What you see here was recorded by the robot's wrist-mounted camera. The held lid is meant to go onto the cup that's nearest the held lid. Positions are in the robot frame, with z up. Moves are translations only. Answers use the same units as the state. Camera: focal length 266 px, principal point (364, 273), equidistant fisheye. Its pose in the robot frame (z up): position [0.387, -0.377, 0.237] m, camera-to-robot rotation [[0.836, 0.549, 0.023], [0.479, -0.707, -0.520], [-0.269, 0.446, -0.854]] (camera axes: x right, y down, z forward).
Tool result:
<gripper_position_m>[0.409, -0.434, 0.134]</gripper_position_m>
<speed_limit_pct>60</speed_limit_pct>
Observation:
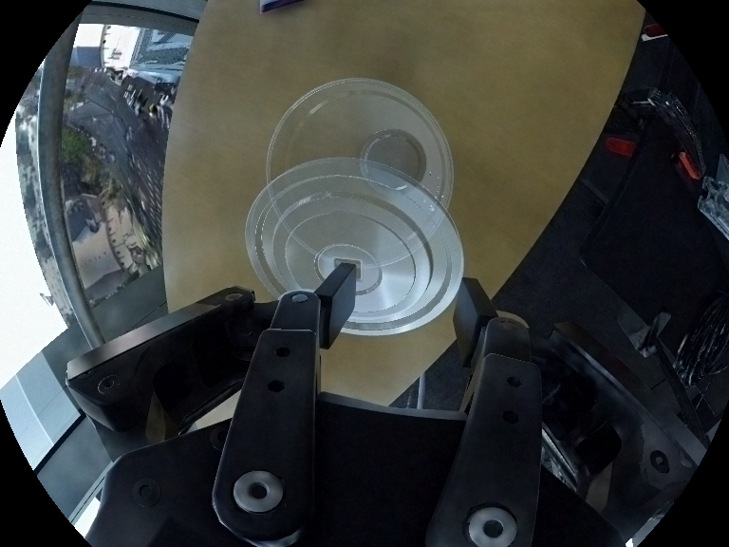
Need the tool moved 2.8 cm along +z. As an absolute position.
[0.409, -0.434, 0.162]
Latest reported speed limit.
60%
